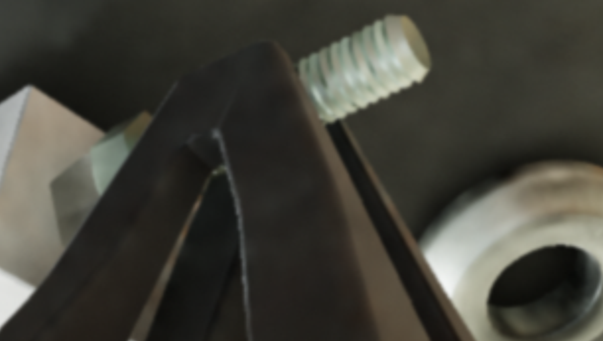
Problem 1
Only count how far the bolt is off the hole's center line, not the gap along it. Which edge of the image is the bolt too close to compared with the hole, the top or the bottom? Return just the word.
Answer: top
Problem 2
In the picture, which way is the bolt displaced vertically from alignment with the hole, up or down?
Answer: Up
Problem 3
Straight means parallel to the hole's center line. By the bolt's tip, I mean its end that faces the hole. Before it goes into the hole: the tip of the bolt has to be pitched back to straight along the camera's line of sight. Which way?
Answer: Away from the lens
